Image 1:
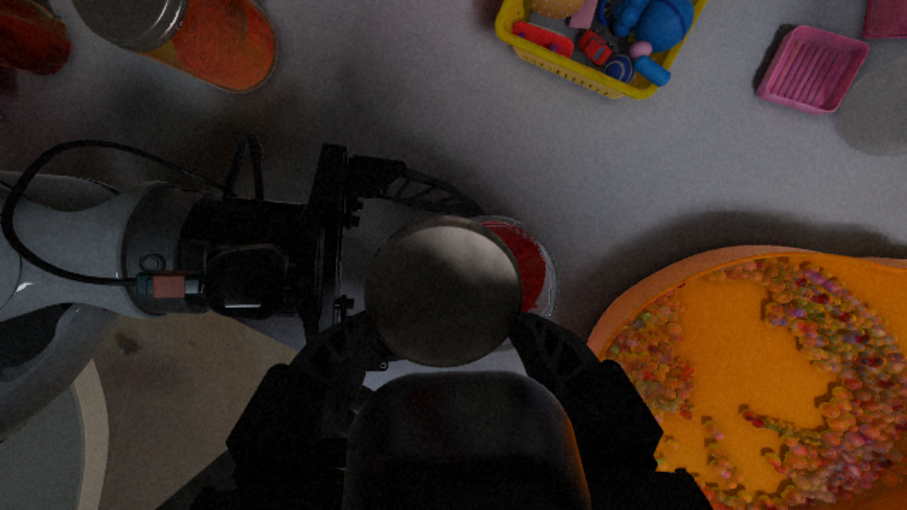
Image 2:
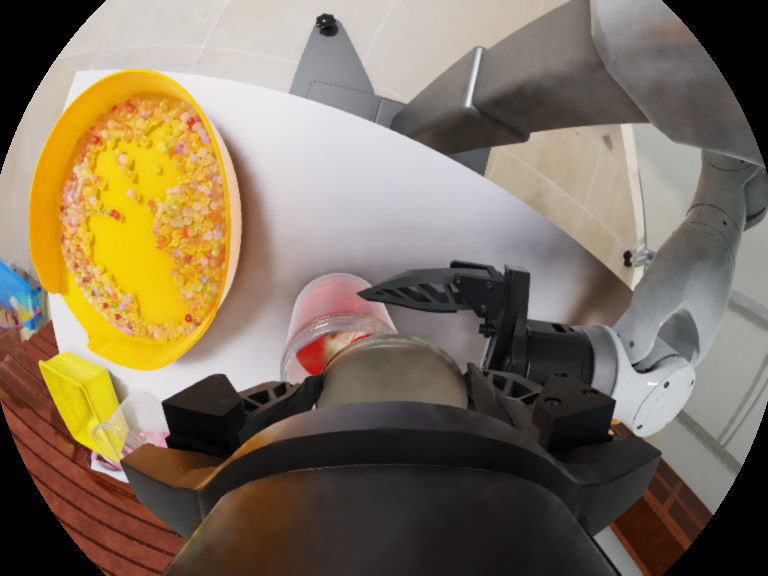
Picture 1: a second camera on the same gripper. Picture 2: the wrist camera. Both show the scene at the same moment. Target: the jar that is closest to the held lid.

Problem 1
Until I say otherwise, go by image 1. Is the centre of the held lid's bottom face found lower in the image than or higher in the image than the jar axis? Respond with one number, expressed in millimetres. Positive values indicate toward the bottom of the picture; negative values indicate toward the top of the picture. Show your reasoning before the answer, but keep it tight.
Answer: Leading end at (444, 292), jar at (488, 287)
Gap along the axis ≈ 19.3 mm
Pushed straight on, it lands at (450, 285)
Its miss has a component of 0.8 px toward the top of the picture
Scale that way ≈ 1.63 px/mm
Offset = 0.8 / 1.63 = 0.5 mm
Final answer: -0.5

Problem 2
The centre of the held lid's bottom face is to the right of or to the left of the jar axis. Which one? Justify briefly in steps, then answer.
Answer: Leading end at (444, 292), jar at (488, 287)
Gap along the axis ≈ 19.3 mm
Pushed straight on, it lands at (450, 285)
Its miss has a component of 37.9 px to the left
Scale that way ≈ 1.65 px/mm
Offset = 37.9 / 1.65 = 23.0 mm
Final answer: left

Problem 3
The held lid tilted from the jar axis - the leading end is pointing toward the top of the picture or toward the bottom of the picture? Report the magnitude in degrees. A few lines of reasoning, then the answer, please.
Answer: Leading end at (444, 292)
10 mm back along its center line: (444, 300)
If it were straight, that would be at (440, 297)
The difference has a component of 3.1 px toward the bottom of the picture
At about 1.87 px/mm, that's 3.1 / 1.87 = 1.7 mm
Its rear end leans asin(1.7 / 10) = 10° that way, so its leading end points toward the top of the picture
Final answer: up, 10°

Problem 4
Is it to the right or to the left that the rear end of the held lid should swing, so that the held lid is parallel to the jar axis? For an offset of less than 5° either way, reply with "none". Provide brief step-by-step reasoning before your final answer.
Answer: Leading end at (444, 292)
10 mm back along its center line: (444, 300)
If it were straight, that would be at (440, 297)
The difference has a component of 4.0 px to the right
At about 1.88 px/mm, that's 4.0 / 1.88 = 2.1 mm
Its rear end leans asin(2.1 / 10) = 12° that way, so its leading end points to the left
Final answer: left
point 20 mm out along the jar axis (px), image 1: (485, 295)
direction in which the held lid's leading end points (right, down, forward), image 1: [-0.05, -0.29, 0.96]
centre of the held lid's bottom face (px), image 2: (391, 402)
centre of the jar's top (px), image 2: (347, 385)
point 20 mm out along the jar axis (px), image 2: (350, 408)
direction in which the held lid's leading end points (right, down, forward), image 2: [0.02, -0.21, 0.98]
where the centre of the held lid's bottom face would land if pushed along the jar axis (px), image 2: (384, 381)

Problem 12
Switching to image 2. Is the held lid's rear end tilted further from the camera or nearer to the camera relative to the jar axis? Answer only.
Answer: nearer
